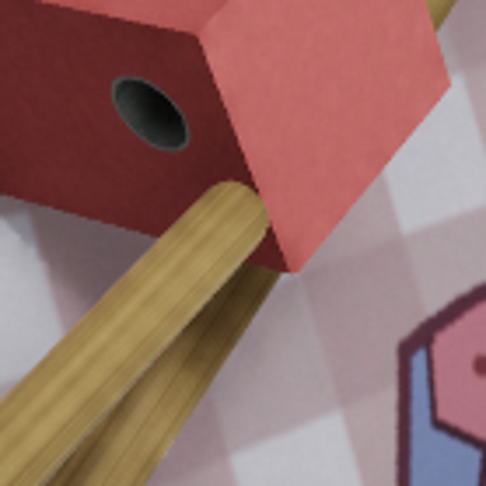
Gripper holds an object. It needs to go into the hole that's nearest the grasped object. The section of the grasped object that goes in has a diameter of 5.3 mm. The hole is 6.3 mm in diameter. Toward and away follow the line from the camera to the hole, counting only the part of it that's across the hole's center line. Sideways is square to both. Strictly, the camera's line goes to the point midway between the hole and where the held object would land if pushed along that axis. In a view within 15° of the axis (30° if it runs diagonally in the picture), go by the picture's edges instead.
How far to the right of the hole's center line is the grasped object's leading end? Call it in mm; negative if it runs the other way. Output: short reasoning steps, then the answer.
Leading end at (244, 205), hole at (150, 113)
Gap along the axis ≈ 2.3 mm
Pushed straight in, it lands at (262, 184)
Its miss has a component of 130.4 px right
Scale that way ≈ 13.9 px/mm
Offset = 130.4 / 13.9 = 9.4 mm
Final answer: 9.4

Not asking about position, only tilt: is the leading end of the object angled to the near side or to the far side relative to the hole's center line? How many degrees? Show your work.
Leading end at (244, 205)
20 mm back along its center line: (83, 376)
If it were straight, that would be at (70, 407)
The difference has a component of 25.9 px to the near side
At about 6.62 px/mm, that's 25.9 / 6.62 = 3.9 mm
Its rear end leans asin(3.9 / 20) = 11° that way, so its leading end points to the far side
Final answer: 11 degrees to the far side
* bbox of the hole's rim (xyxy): [115, 79, 185, 148]
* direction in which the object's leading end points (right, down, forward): [0.48, -0.43, 0.77]
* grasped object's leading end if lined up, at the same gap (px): (131, 134)
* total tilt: 12 degrees
